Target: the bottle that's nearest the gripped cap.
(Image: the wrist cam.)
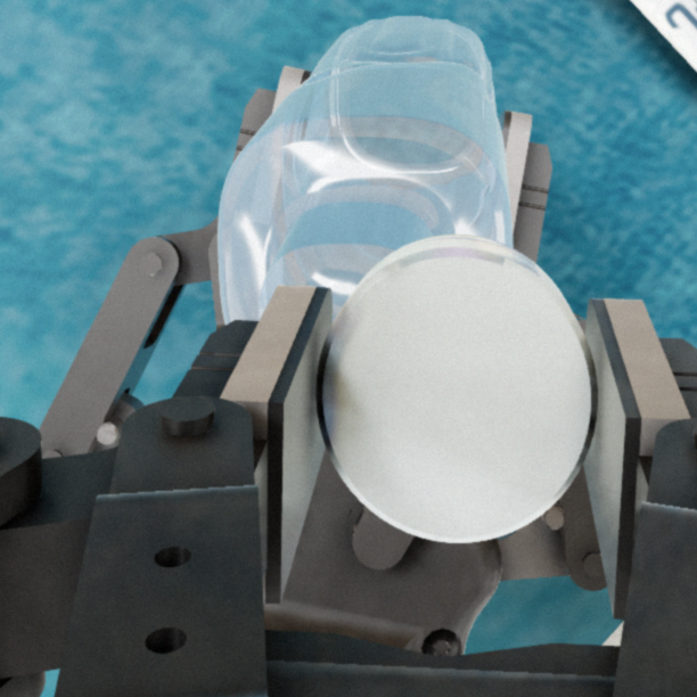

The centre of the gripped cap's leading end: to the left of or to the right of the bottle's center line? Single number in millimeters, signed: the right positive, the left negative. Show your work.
Leading end at (457, 364), bottle at (346, 332)
Gap along the axis ≈ 11.1 mm
Pushed straight on, it lands at (459, 331)
Its miss has a component of 111.4 px to the right
Scale that way ≈ 7.01 px/mm
Offset = 111.4 / 7.01 = 15.9 mm
So: 15.9

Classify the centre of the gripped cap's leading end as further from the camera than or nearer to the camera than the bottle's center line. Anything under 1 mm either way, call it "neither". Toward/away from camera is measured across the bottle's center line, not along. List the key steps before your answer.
Leading end at (457, 364), bottle at (346, 332)
Gap along the axis ≈ 11.1 mm
Pushed straight on, it lands at (459, 331)
Its miss has a component of 17.4 px nearer to the camera
Scale that way ≈ 6.65 px/mm
Offset = 17.4 / 6.65 = 2.6 mm
So: nearer

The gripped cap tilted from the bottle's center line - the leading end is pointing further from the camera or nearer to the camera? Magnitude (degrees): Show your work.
If it were straight, the gripped cap would be seen about 24° from end-on
It's seen about 12° from end-on
Its rear end leans 24 - 12 = 12° nearer to the camera, so its leading end points further from the camera
So: 12° further
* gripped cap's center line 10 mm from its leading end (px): (457, 381)
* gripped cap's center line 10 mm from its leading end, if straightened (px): (456, 398)
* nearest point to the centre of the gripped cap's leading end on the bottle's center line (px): (337, 365)
